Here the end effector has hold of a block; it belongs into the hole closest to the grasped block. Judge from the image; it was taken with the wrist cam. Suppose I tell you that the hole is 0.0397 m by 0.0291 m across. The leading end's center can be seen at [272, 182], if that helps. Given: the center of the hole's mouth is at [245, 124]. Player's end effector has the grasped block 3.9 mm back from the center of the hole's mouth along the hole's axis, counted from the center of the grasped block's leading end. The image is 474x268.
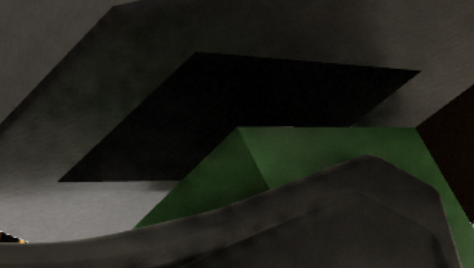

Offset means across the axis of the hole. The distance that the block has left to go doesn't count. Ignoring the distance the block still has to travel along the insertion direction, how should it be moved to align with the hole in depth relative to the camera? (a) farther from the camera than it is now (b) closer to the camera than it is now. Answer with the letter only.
b
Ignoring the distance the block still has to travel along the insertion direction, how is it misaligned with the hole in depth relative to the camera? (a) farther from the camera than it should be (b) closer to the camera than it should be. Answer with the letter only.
a
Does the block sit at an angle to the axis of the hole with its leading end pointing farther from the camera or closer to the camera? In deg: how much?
Farther, 1.1°
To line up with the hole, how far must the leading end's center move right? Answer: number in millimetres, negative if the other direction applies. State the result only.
0
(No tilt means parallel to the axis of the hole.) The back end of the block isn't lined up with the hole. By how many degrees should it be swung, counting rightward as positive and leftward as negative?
-5.1°
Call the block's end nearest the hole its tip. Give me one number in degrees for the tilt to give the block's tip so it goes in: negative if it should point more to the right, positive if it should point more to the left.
-5.1°
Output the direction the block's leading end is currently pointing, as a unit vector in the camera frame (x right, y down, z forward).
[-0.43, -0.81, 0.39]
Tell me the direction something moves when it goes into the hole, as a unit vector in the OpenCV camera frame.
[-0.35, -0.86, 0.38]
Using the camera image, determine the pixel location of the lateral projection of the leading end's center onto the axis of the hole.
[256, 151]
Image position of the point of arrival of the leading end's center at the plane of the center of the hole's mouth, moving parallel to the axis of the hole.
[262, 157]
